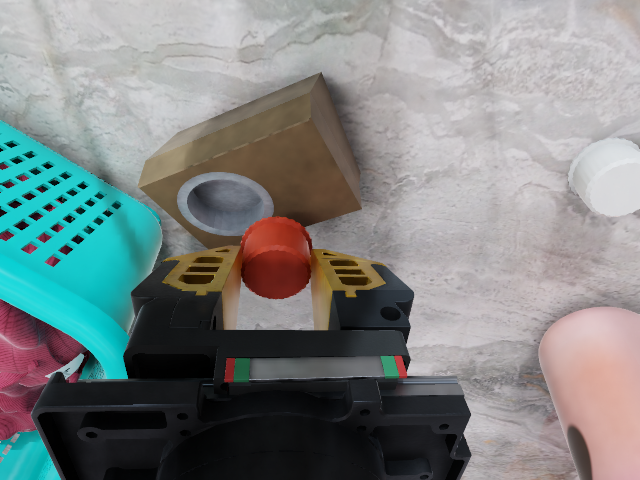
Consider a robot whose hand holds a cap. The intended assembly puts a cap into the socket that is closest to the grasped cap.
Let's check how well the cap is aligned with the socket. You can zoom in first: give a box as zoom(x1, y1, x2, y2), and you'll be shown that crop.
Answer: zoom(90, 70, 410, 390)
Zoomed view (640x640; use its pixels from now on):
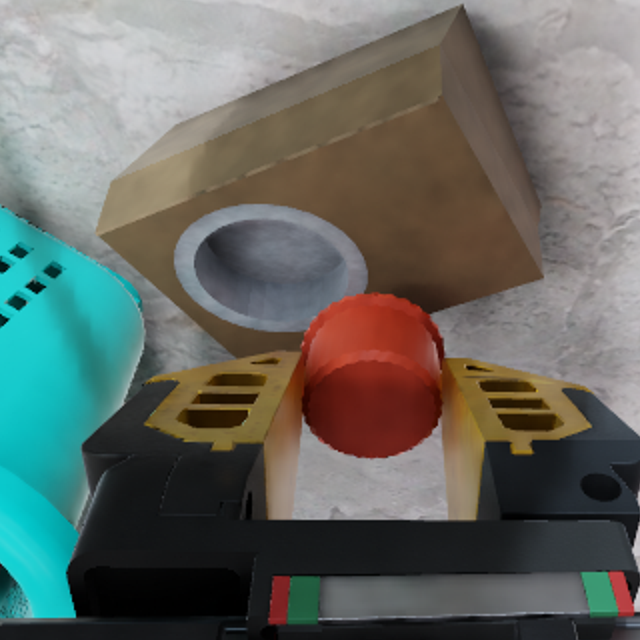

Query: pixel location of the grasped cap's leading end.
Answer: (373, 353)

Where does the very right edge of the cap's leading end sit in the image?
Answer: (444, 359)

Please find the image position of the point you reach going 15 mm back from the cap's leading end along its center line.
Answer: (372, 393)

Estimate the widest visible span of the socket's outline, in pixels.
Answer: 155

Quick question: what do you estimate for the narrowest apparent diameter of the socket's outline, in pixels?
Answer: 100

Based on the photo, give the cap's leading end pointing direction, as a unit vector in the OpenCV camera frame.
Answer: [-0.07, -0.57, 0.82]

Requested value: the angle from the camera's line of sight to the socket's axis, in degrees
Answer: 49

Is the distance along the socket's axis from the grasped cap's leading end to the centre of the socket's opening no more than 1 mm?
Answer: No

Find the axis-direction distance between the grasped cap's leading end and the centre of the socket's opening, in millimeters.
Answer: 17.3

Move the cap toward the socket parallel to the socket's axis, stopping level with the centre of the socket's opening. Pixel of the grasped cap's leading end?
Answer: (375, 296)

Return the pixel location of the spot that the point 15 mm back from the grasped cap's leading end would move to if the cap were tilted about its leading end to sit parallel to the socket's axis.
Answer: (371, 408)

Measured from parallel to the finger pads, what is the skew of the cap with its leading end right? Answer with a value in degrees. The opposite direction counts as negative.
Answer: 0

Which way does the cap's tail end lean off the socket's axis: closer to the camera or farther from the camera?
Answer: Closer

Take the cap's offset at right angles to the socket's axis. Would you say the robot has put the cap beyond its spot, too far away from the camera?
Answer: Yes

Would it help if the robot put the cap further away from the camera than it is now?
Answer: No

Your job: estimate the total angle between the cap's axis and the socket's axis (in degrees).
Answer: 18
